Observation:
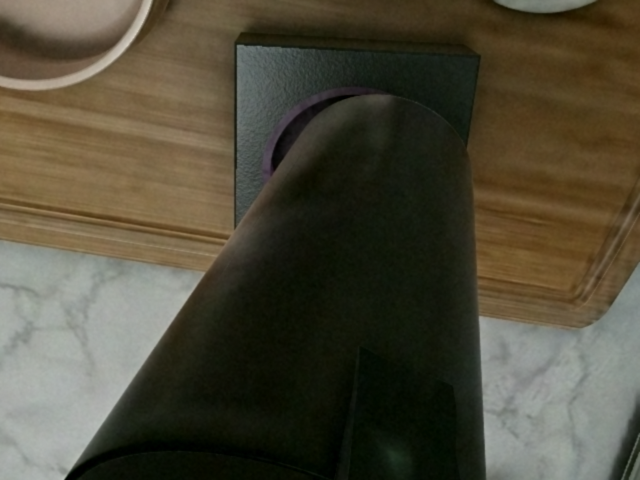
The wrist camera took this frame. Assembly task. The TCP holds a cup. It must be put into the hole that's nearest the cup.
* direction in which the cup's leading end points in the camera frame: [0.22, -0.58, 0.79]

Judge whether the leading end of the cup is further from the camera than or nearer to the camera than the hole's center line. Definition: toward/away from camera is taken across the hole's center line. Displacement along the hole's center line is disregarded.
nearer

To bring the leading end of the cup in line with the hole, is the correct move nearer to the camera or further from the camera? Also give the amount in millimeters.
further, 9 mm

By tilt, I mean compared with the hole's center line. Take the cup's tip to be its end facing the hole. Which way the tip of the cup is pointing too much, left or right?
It points too much to the right.

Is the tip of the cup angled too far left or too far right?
Too far right
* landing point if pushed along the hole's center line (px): (373, 147)
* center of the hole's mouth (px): (352, 172)
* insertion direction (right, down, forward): [-0.02, -0.41, 0.91]

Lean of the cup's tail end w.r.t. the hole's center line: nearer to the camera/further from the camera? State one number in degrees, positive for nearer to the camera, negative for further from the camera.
-7

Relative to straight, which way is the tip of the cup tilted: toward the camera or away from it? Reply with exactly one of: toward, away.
toward
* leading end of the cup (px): (381, 172)
